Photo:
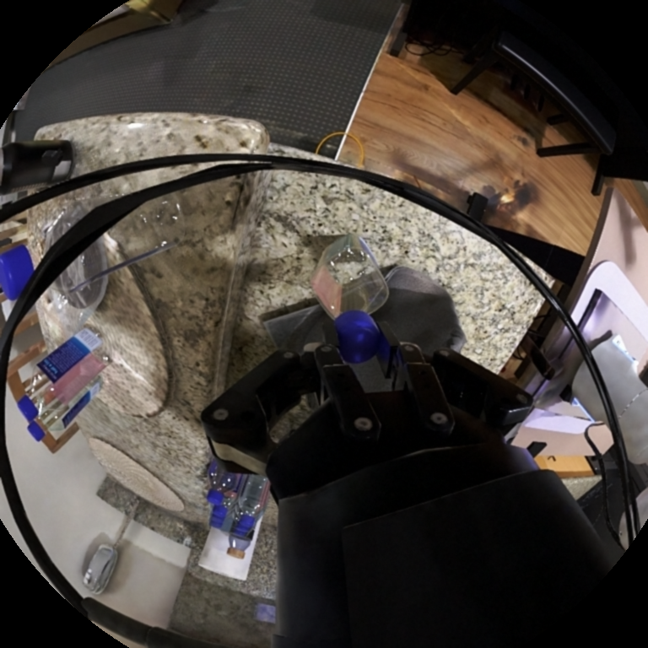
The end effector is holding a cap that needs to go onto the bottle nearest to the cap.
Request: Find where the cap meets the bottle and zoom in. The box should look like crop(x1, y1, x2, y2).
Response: crop(280, 250, 380, 350)
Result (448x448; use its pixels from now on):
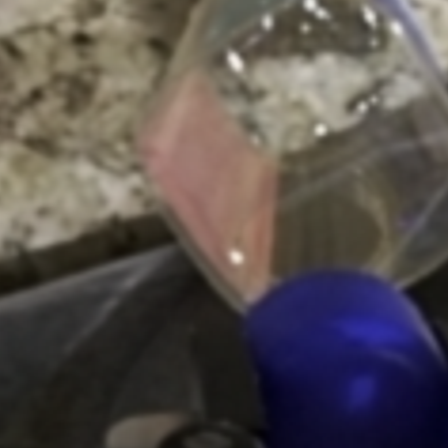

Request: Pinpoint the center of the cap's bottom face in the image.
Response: (328, 364)

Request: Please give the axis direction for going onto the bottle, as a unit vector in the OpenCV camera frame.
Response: [0.10, -0.45, 0.89]

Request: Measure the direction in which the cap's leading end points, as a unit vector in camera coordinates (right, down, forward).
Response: [-0.07, -0.42, 0.91]

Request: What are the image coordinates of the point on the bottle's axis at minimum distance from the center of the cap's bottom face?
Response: (311, 315)

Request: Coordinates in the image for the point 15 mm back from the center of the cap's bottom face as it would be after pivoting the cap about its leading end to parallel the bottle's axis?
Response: (329, 415)

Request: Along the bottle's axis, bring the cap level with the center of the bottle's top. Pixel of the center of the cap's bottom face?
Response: (328, 310)

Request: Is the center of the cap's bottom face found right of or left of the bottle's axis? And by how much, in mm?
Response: 2.6 mm right

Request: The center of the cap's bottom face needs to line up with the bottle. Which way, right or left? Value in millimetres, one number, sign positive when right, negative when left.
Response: -2.6

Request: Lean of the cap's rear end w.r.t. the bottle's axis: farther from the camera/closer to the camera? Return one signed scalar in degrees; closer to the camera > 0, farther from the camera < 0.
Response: +2

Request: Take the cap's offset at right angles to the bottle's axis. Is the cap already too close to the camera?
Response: No

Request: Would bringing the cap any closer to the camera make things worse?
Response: No

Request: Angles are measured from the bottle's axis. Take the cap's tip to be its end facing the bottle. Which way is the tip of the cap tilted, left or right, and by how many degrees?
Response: Left, 9 degrees

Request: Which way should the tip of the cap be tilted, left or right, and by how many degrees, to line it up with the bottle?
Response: Right, 9 degrees

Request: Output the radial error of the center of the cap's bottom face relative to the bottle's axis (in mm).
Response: 8.7
